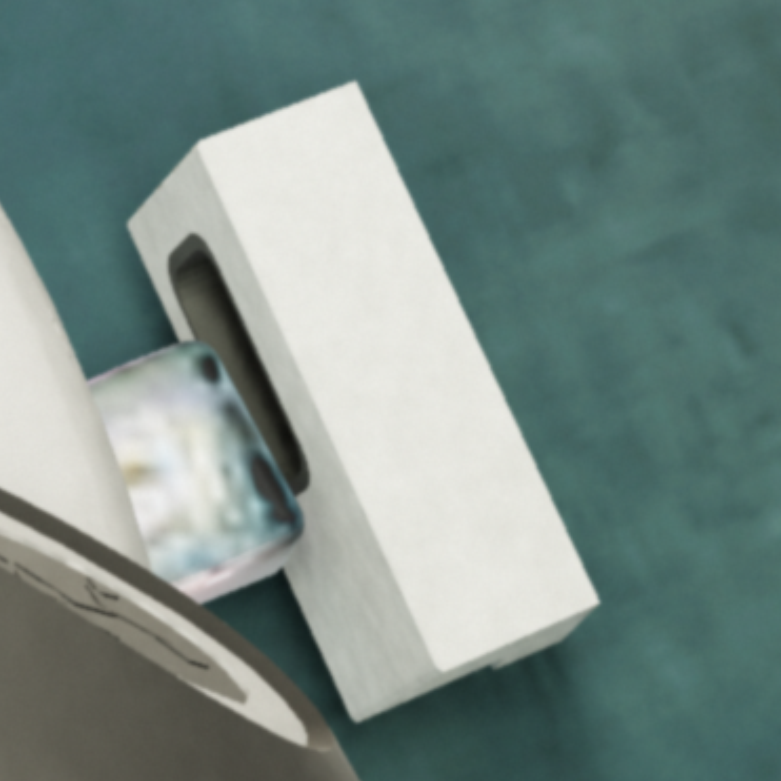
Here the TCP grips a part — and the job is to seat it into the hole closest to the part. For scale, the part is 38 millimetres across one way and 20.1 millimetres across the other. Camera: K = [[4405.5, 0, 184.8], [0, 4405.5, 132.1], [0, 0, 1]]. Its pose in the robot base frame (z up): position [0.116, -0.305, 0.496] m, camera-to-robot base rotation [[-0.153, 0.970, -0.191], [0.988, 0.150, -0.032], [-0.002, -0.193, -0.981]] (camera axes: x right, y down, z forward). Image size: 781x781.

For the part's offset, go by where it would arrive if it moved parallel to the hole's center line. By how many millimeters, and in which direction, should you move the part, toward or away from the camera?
3.1 mm toward the camera
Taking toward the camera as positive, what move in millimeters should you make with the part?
3.1 mm
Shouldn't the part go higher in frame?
Yes
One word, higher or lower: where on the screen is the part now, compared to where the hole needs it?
lower
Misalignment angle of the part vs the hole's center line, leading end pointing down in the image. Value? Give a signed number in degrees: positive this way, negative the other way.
0
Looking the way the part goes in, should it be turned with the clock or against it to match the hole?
With it
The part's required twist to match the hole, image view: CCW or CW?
CW
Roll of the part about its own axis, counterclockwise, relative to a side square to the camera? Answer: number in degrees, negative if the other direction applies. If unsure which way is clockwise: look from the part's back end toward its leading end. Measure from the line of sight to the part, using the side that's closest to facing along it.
17
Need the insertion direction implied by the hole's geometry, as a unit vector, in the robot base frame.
[-0.53, 0.80, -0.28]
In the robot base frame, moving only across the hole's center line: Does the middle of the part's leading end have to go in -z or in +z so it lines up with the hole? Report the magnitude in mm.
4.4 mm +z
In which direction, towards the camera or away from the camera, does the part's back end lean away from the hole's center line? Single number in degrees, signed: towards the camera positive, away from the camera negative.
1
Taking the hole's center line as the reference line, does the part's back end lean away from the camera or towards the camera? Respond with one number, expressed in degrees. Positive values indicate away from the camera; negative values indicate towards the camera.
-1
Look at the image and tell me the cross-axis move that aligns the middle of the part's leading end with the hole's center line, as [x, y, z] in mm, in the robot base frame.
[-10.3, -5.2, 4.4]
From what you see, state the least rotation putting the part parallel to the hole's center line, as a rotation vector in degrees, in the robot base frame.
[1, 0, -1]
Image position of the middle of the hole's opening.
(237, 370)
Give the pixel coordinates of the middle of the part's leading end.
(252, 445)
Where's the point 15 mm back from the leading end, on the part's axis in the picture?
(170, 480)
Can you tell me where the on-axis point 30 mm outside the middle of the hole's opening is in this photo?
(69, 438)
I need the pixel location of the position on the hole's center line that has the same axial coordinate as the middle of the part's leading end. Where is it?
(229, 373)
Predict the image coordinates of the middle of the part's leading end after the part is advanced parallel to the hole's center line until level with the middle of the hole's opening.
(259, 442)
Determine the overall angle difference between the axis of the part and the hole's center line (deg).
1
